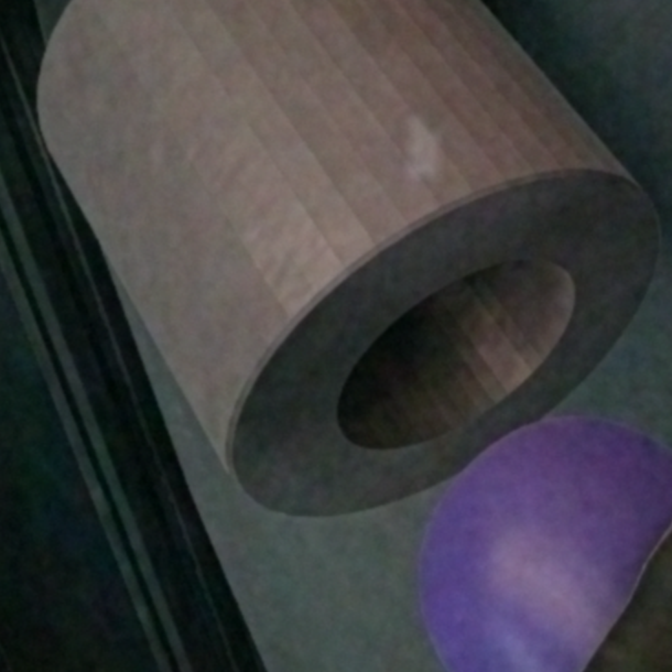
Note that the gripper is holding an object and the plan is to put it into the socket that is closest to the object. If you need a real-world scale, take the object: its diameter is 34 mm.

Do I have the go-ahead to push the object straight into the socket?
Not yet. Swing the object's tail end 10° left and 5° closer to the camera, pivoting on its leading end. Move the object 6.1 mm right and 17.7 mm farther from the camera. Then slide it straight in.
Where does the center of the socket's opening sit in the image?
(460,358)
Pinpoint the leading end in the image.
(475,470)
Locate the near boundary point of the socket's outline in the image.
(423,299)
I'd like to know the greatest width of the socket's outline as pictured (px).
276 px
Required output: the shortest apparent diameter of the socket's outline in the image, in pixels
127 px
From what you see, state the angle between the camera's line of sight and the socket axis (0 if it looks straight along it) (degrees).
62°
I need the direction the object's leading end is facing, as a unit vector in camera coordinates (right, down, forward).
[-0.69, -0.62, 0.37]
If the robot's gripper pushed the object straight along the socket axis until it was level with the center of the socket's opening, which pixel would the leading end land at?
(381,329)
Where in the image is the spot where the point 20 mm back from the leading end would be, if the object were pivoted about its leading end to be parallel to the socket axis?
(573,616)
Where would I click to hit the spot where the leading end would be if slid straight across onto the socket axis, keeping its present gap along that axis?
(550,487)
